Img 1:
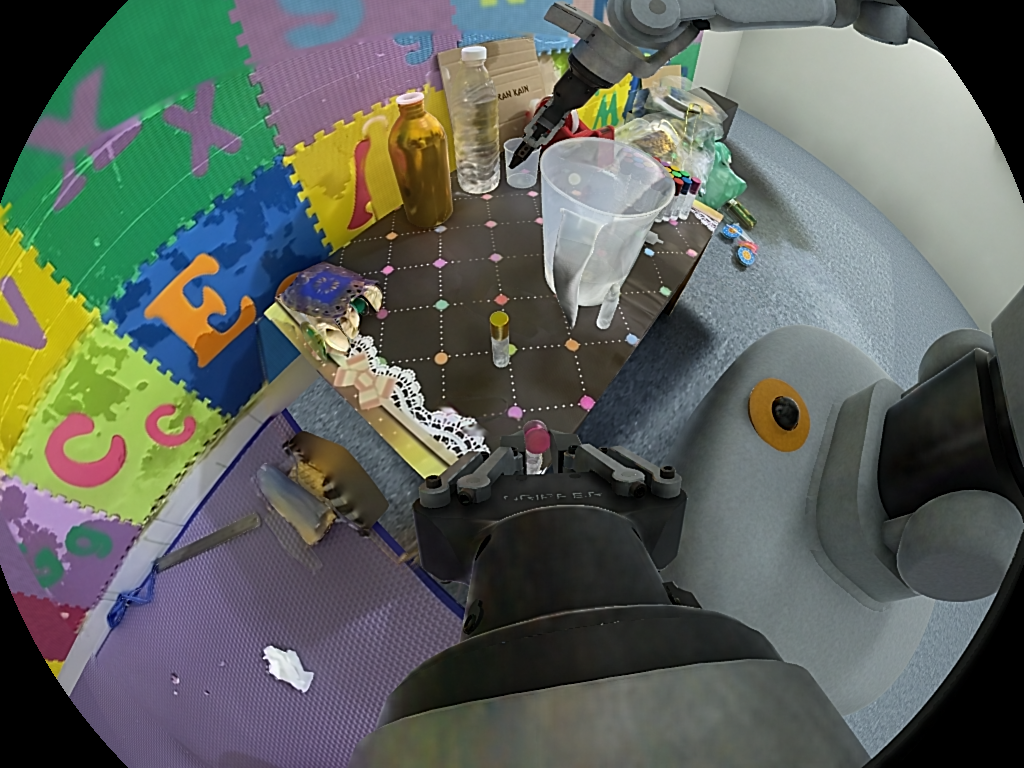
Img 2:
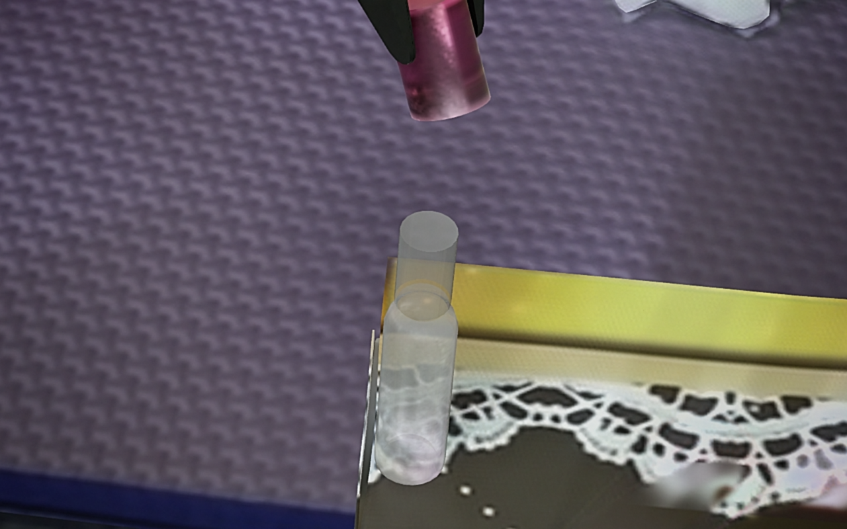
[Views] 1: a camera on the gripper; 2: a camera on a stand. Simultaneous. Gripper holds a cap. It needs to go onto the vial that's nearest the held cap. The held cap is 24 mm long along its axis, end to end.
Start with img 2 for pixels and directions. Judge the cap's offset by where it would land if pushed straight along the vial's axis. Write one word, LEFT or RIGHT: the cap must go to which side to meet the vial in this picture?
LEFT

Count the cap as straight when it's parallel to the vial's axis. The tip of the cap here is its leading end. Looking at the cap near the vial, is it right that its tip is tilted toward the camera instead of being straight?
Yes

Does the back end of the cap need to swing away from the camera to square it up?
No

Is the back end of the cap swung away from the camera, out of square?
Yes

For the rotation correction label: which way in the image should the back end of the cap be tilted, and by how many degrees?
Right, 19°
